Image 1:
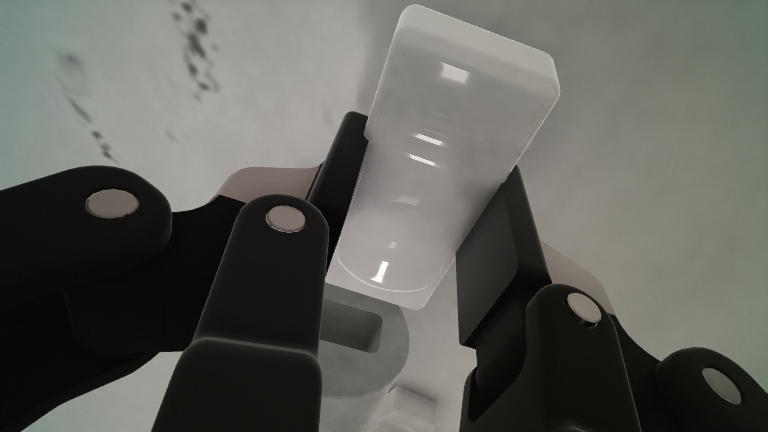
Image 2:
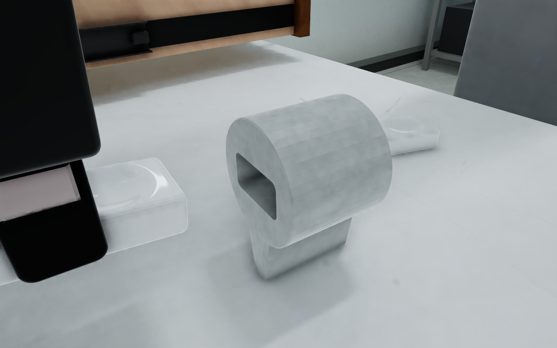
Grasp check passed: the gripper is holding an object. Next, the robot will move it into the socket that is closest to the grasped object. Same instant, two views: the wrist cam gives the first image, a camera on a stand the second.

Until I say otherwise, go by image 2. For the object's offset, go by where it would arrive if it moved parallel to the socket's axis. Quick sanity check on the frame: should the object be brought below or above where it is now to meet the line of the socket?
Below
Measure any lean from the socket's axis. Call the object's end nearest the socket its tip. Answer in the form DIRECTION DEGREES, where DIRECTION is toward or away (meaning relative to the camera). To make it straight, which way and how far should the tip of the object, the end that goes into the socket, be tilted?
toward 5
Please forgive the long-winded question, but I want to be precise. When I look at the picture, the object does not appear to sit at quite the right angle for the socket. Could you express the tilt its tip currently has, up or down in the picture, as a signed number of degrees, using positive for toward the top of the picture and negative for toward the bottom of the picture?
-5°
